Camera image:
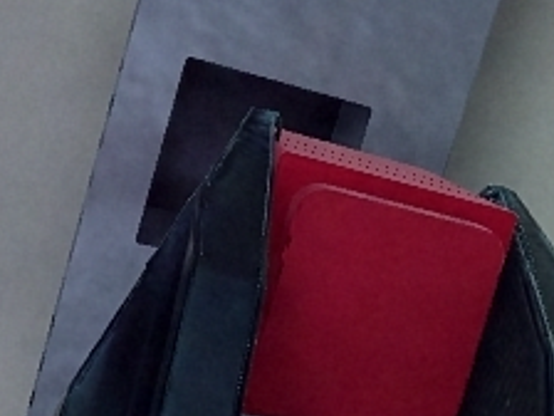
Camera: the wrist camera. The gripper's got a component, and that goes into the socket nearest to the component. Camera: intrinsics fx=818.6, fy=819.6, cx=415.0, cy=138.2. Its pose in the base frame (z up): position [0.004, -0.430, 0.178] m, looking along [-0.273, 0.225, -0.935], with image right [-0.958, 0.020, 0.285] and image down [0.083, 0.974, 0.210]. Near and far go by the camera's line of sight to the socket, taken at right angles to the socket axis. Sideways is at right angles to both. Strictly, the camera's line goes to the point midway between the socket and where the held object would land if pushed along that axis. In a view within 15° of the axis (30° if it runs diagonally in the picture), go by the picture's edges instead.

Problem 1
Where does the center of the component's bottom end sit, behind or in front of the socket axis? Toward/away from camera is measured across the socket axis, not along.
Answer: behind
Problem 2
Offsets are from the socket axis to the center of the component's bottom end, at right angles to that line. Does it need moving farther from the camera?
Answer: No.
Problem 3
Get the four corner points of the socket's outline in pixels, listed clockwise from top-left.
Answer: [186, 55], [373, 107], [319, 280], [134, 243]
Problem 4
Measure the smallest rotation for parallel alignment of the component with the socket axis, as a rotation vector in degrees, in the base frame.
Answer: [-5, 1, 0]
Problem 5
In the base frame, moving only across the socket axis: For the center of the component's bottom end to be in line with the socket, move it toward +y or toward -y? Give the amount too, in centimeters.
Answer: 0.86 cm -y
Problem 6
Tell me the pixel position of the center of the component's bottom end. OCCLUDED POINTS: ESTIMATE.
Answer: [313, 236]
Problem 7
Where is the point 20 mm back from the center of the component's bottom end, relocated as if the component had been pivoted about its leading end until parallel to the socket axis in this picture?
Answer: [336, 281]
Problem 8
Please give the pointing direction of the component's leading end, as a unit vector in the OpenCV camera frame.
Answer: [-0.30, -0.12, 0.95]
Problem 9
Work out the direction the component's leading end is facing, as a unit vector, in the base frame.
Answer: [0.02, 0.09, -1.00]
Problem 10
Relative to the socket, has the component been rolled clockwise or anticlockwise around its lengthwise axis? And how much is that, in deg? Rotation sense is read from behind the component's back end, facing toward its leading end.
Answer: 1° clockwise
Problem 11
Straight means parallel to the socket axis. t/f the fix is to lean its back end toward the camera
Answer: false
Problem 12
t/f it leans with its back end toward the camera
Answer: true
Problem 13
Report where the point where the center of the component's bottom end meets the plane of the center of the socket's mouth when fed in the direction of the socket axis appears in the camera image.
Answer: [302, 215]
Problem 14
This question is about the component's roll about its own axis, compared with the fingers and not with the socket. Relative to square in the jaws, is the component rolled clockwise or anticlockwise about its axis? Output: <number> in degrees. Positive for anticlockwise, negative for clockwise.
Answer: 2
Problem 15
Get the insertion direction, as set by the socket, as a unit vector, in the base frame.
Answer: [0.00, 0.00, -1.00]
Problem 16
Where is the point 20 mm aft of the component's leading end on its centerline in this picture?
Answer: [338, 268]
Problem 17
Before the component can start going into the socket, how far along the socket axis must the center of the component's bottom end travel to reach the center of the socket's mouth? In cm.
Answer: 1.19 cm
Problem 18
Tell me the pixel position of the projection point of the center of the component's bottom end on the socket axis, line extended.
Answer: [264, 192]
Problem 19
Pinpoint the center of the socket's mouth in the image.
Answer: [256, 173]
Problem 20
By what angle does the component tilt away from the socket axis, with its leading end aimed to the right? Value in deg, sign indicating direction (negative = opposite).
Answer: -3
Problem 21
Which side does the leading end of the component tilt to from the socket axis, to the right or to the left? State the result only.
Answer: left
